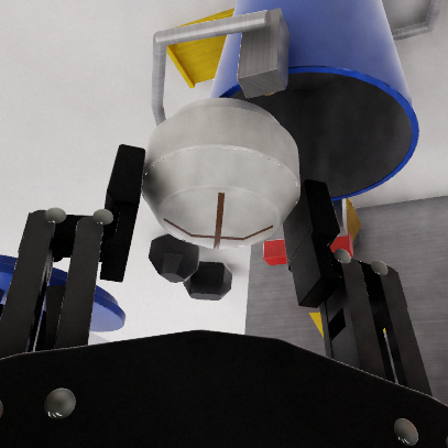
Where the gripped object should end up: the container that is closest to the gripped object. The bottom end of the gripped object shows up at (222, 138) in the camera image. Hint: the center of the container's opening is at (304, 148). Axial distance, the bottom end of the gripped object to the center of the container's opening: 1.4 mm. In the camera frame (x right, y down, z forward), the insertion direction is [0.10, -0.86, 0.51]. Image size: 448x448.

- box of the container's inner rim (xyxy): [205, 72, 411, 200]
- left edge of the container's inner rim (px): (204, 143)
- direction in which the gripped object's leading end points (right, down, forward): [0.05, -0.85, 0.52]
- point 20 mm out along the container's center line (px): (303, 203)
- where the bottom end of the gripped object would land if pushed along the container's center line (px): (223, 135)
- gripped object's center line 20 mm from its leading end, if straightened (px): (216, 193)
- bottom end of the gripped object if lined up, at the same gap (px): (304, 152)
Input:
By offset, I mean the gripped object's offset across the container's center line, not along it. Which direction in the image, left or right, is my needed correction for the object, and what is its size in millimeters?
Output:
Right, 25.2 mm
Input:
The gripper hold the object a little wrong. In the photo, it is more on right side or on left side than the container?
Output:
Left side
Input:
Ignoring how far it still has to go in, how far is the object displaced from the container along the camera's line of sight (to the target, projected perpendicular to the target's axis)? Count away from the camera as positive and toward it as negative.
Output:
-4.3 mm
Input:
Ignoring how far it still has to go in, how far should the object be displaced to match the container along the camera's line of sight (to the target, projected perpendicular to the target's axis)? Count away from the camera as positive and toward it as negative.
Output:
+4.3 mm
